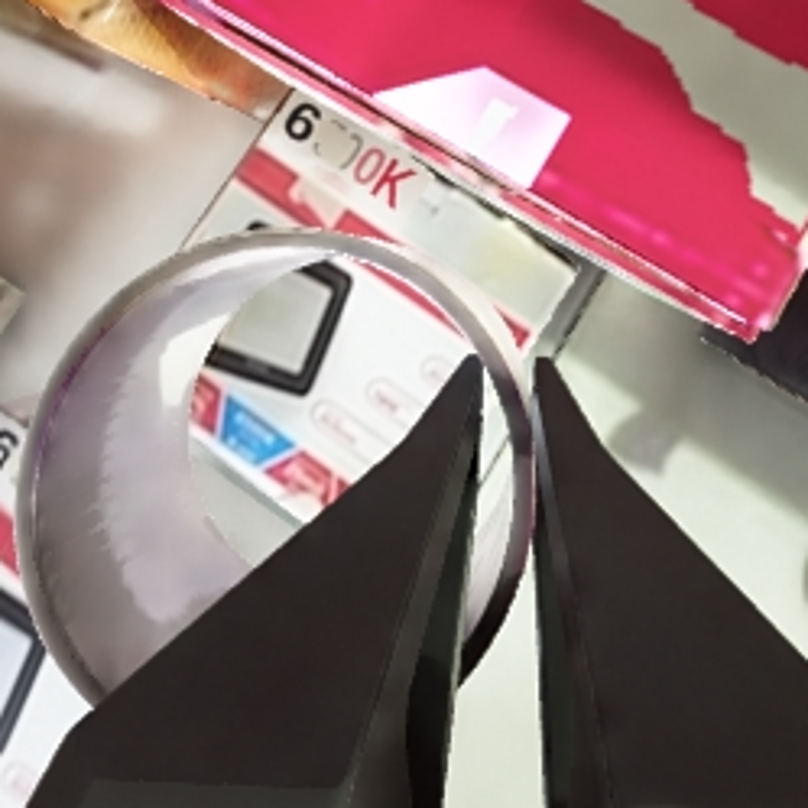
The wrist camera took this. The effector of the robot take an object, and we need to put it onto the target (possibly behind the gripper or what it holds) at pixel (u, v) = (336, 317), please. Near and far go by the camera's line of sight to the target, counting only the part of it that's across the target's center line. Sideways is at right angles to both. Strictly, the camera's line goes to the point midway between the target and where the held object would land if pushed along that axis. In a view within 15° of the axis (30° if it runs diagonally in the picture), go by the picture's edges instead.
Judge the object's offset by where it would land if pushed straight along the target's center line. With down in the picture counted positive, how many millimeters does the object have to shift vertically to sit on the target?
-25 mm

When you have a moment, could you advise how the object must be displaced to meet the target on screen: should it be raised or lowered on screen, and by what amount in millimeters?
Raised, 25 mm

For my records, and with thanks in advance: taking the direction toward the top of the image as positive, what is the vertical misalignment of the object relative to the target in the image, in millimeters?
-25 mm

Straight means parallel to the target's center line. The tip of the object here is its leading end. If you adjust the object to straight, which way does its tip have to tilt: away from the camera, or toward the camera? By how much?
Toward the camera, 2 degrees

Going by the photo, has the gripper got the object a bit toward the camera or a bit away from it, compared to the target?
A bit toward the camera, 8 mm.

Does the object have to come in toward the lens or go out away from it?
out

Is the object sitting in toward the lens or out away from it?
in
